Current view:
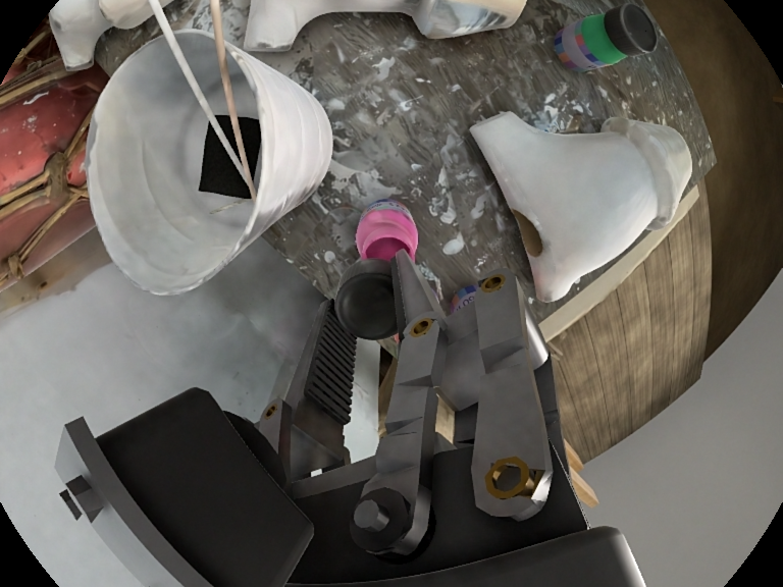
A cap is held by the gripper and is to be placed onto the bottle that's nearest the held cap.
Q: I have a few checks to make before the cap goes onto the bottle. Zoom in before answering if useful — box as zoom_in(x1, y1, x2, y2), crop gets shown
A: zoom_in(320, 200, 480, 360)
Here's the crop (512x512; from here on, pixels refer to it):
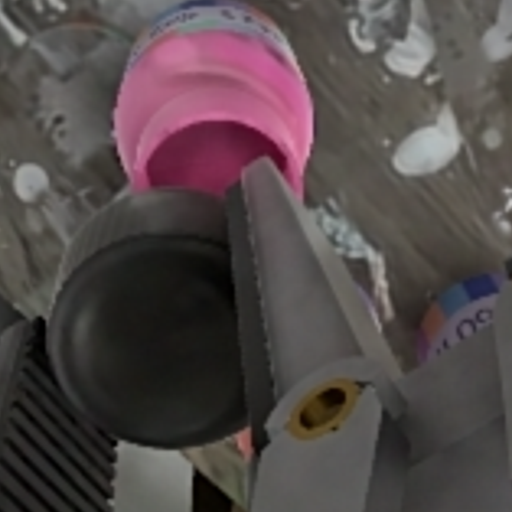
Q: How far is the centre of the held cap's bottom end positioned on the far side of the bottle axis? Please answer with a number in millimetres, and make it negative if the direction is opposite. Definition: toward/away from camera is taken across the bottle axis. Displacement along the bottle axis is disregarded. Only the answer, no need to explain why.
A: 10.6
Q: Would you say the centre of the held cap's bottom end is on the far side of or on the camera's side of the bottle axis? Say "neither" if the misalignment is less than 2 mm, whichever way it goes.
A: Far side
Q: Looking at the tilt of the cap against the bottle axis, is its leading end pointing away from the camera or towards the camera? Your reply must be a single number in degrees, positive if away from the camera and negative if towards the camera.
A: -1
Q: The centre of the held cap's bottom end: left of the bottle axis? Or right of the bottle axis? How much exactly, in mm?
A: 6.9 mm left
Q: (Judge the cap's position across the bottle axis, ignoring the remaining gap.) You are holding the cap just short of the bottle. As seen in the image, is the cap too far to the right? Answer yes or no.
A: No
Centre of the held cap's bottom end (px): [173, 294]
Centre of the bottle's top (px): [217, 194]
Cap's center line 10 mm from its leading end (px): [172, 326]
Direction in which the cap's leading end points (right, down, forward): [-0.04, -0.46, 0.89]
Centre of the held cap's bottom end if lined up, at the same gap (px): [219, 230]
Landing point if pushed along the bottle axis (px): [175, 254]
